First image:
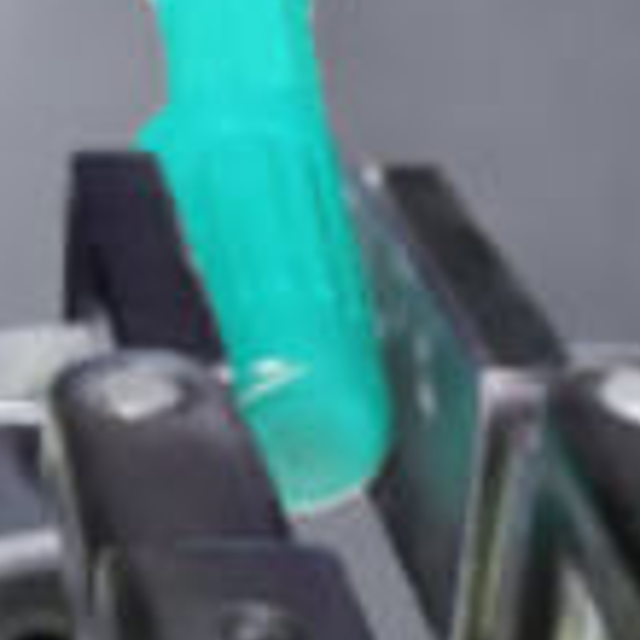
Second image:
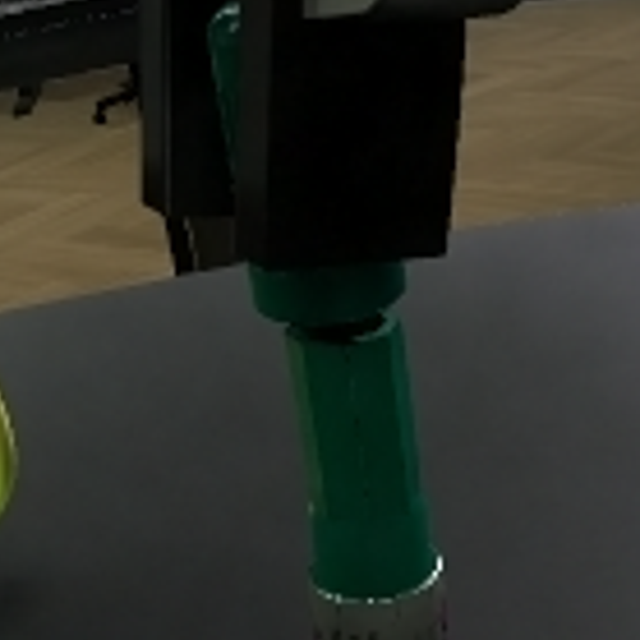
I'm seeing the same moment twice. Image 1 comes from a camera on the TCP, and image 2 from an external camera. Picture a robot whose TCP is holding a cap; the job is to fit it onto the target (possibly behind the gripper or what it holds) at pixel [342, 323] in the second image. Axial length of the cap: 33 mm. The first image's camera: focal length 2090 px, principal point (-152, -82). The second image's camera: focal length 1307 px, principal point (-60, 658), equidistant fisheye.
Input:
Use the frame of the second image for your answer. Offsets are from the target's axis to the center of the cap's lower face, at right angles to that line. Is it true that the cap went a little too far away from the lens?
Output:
Yes
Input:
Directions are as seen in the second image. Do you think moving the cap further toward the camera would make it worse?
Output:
No
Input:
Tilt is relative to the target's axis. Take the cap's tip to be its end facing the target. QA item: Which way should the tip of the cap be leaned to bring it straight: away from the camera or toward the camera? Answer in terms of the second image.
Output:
The tip should be leaned 5° toward the camera.
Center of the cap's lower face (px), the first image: (230, 169)
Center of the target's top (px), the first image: (249, 146)
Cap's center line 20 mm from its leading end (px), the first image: (264, 328)
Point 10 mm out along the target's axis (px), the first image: (256, 214)
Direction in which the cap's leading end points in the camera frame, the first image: [0.03, -0.49, 0.87]
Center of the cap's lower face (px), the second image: (328, 291)
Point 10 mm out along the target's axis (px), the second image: (328, 237)
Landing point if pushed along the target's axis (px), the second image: (332, 320)
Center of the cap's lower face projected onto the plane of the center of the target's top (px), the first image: (228, 146)
